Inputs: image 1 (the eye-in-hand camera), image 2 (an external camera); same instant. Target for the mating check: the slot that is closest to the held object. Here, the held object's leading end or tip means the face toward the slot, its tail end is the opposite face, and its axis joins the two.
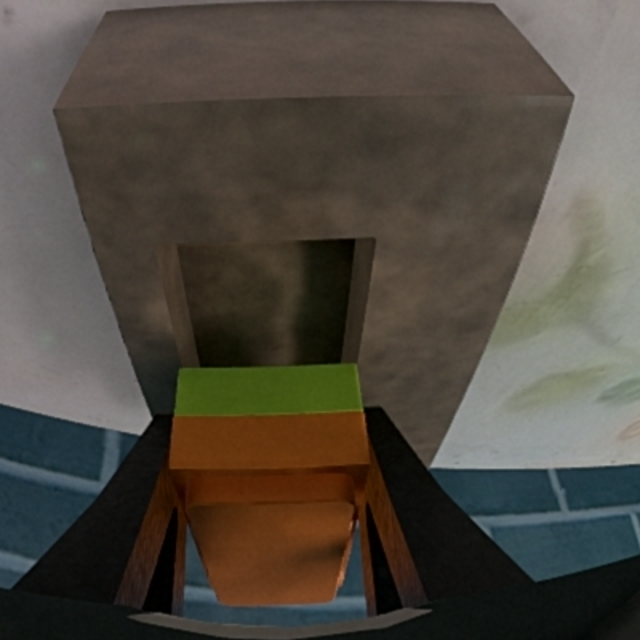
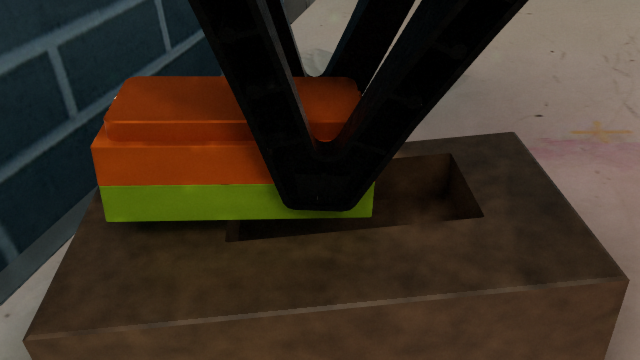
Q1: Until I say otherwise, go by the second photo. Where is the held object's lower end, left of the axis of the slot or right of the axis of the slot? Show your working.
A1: Leading end at [244, 184], slot at [348, 193]
Gap along the axis ≈ 5.7 mm
Pushed straight in, it lands at [247, 202]
Its miss has a component of 101.5 px left
Scale that way ≈ 3.76 px/mm
Offset = 101.5 / 3.76 = 27.0 mm
=> left
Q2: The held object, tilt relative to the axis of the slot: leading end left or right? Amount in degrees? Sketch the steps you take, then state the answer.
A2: Leading end at [244, 184]
20 mm back along its center line: [240, 115]
If it were straight, that would be at [232, 115]
The difference has a component of 8.6 px right
At about 4.17 px/mm, that's 8.6 / 4.17 = 2.1 mm
Its tail end leans asin(2.1 / 20) = 6° that way, so its leading end points left
=> left, 6 degrees
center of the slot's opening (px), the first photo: [269, 367]
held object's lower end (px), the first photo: [272, 458]
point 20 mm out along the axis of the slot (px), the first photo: [272, 469]
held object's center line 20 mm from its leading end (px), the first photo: [273, 544]
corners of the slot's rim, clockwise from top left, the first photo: [153, 244], [376, 236], [343, 440], [202, 444]
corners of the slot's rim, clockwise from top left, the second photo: [233, 173], [450, 152], [485, 217], [224, 242]
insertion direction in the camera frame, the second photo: [0.07, 0.84, 0.55]
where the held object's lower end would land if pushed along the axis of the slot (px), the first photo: [271, 434]
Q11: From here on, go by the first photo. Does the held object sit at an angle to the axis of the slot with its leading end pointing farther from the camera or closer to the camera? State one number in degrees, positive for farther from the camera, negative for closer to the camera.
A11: +6
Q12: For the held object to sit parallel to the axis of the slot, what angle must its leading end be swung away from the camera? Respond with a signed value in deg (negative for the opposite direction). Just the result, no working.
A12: -6
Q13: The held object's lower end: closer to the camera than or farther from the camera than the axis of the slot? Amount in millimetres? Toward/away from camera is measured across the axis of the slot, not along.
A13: farther, 27.1 mm
